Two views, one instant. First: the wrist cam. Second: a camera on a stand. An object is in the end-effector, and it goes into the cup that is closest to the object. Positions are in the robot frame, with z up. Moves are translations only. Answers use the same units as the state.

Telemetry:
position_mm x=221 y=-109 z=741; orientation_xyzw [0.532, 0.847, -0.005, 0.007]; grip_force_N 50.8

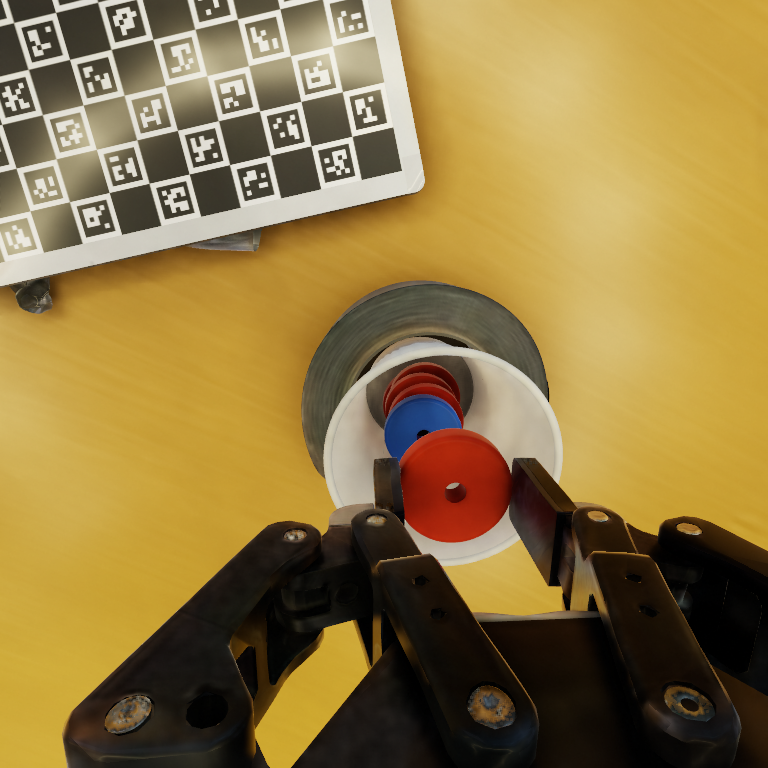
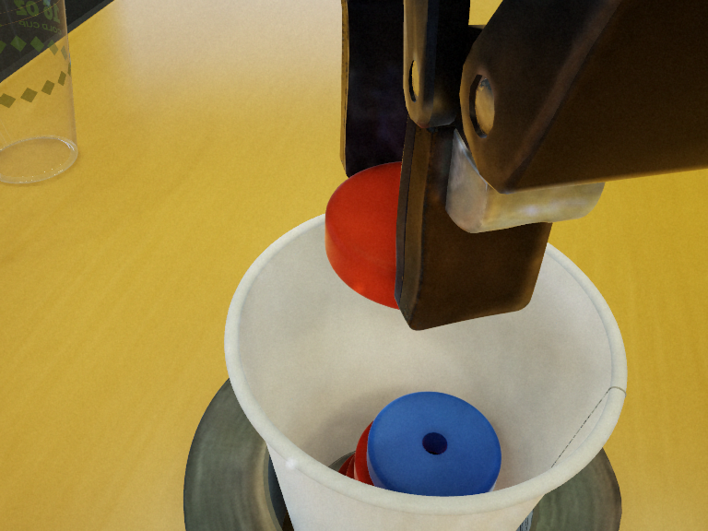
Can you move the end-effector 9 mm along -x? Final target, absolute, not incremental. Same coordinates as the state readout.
x=212 y=-109 z=741
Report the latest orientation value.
[0.532, 0.847, -0.005, 0.007]
